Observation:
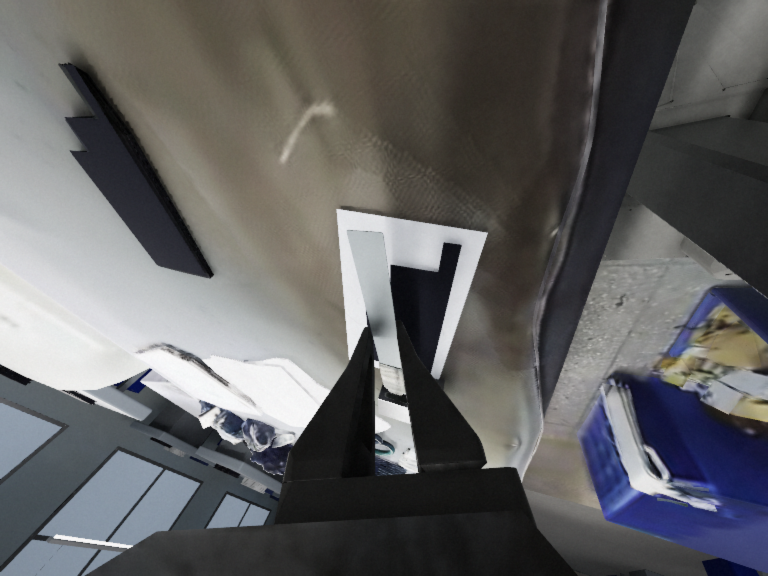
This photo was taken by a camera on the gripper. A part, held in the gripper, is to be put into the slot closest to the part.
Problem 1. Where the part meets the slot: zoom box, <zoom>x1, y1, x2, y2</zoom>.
<zoom>340, 320, 440, 420</zoom>
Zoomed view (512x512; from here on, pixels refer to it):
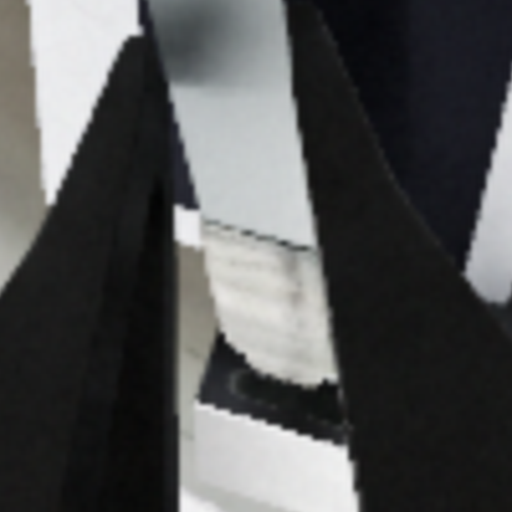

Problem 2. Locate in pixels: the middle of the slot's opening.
(296, 399)

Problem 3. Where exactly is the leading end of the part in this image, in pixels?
(286, 374)

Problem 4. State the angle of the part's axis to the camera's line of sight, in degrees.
25 degrees

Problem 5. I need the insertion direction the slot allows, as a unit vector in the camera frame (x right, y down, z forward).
[0.01, 0.75, 0.66]

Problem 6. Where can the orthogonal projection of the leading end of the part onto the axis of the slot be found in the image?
(298, 375)

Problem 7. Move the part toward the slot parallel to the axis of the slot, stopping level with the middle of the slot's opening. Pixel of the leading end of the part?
(285, 398)

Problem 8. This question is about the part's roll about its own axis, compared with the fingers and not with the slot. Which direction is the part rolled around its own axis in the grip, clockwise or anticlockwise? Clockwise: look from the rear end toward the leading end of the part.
Clockwise

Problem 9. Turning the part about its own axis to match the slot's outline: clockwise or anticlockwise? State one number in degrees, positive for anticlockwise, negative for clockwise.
3
